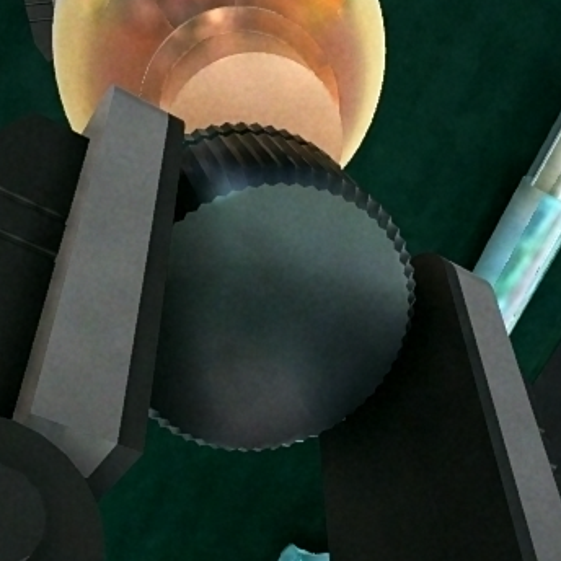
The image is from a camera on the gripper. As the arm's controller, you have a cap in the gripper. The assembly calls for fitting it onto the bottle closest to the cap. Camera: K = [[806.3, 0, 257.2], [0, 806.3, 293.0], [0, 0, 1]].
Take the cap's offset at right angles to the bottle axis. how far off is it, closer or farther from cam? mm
farther, 2.8 mm
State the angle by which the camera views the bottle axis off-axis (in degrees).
19.2
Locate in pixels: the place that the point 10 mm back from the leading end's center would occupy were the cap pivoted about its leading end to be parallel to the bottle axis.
(245, 302)
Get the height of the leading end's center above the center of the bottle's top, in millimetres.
25.4
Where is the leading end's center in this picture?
(235, 258)
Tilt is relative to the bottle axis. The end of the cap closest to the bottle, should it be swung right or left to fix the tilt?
It should be swung right.
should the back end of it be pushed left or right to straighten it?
left
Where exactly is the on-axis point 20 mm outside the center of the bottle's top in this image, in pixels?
(275, 201)
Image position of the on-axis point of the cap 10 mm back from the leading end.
(254, 295)
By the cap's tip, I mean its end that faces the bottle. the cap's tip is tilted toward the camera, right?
no
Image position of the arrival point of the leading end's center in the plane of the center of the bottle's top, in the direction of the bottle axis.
(216, 178)
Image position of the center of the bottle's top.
(253, 146)
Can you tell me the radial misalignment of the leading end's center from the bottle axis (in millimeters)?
6.7
